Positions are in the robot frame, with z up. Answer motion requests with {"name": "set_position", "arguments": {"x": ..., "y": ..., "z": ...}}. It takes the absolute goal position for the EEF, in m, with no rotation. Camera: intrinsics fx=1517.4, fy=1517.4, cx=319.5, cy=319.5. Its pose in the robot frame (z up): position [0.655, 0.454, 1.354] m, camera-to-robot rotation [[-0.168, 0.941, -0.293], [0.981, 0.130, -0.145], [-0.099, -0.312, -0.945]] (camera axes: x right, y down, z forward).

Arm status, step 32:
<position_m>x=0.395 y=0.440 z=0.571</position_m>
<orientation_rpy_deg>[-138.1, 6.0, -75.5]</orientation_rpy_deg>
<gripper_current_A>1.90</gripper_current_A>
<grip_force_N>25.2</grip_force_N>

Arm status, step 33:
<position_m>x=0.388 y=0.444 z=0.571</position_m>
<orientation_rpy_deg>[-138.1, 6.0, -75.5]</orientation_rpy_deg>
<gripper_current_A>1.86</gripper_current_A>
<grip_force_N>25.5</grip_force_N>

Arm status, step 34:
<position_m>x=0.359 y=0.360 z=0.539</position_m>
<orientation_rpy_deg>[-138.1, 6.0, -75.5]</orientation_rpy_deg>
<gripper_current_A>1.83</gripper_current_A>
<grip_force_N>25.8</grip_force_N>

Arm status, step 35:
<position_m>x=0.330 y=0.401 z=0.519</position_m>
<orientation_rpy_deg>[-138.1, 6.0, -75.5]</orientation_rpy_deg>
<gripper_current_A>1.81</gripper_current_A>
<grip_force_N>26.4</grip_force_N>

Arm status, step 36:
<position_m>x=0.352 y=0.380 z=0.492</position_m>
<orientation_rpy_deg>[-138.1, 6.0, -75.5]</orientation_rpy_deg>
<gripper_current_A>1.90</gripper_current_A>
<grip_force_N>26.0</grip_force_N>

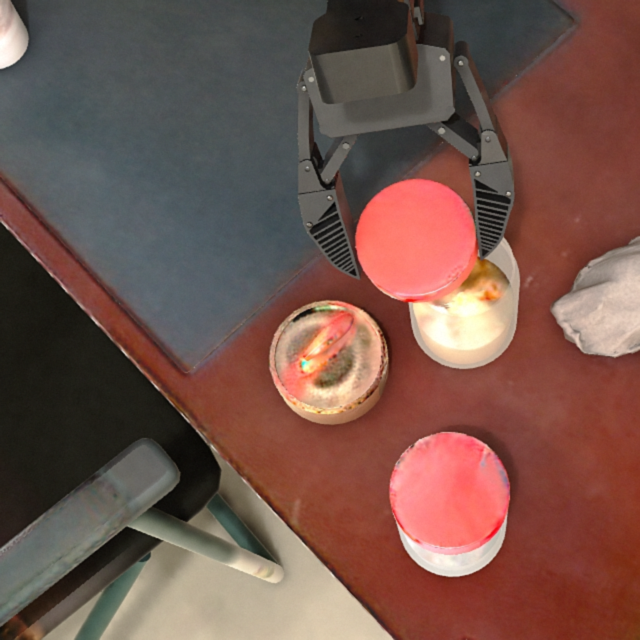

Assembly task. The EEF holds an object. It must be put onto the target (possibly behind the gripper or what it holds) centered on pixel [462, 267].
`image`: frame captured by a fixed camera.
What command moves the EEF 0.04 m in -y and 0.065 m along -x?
{"name": "set_position", "arguments": {"x": 0.287, "y": 0.340, "z": 0.492}}
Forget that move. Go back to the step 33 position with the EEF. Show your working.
Now at x=0.352 y=0.380 z=0.492
Move by x=0.036 y=0.064 z=0.079
x: 0.352 + 0.036 = 0.388
y: 0.380 + 0.064 = 0.444
z: 0.492 + 0.079 = 0.571
Answer: {"name": "set_position", "arguments": {"x": 0.388, "y": 0.444, "z": 0.571}}
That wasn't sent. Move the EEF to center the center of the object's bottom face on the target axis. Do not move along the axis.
{"name": "set_position", "arguments": {"x": 0.352, "y": 0.406, "z": 0.492}}
